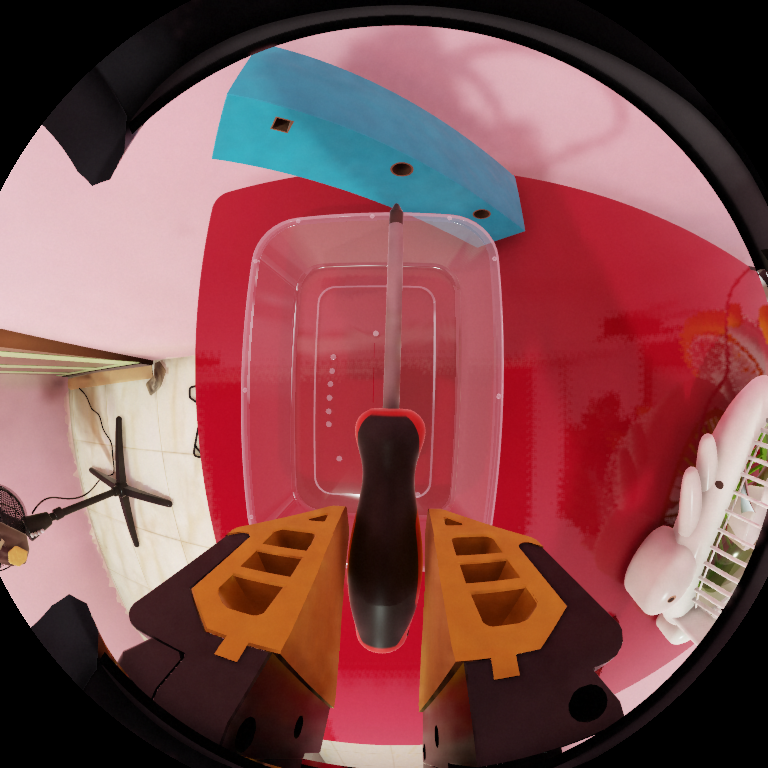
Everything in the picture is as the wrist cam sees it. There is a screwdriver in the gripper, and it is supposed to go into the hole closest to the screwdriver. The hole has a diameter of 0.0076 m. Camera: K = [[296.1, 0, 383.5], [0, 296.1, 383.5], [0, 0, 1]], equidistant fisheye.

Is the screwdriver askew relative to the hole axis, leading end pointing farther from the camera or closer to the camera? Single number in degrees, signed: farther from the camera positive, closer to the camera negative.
1
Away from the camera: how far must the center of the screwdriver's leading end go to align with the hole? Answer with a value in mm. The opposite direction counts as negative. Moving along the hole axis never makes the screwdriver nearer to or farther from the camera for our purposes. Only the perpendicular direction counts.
7
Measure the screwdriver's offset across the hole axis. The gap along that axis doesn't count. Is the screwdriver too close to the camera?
Yes.
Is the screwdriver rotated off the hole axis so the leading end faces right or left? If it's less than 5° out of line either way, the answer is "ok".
ok
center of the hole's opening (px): (401, 169)
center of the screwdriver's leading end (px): (396, 204)
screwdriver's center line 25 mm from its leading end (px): (395, 267)
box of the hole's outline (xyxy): [392, 163, 411, 175]
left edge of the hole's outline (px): (392, 169)
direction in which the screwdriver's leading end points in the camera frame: [0.03, -1.00, 0.02]
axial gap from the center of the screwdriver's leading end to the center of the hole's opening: 23 mm
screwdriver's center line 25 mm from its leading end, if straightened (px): (395, 268)
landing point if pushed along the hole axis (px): (397, 158)
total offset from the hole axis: 7 mm
